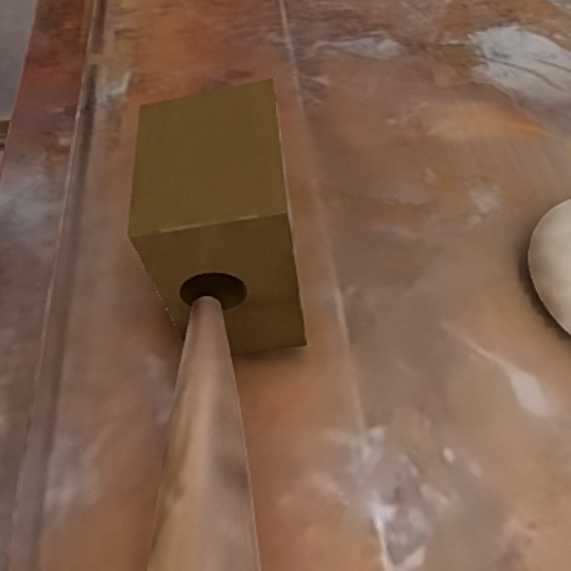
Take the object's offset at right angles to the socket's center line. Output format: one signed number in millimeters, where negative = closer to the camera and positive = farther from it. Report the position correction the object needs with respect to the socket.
-2
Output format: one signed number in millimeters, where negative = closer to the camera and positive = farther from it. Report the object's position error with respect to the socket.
2
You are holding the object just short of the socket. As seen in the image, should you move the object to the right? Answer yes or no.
Yes
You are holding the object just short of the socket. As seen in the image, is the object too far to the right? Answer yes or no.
No
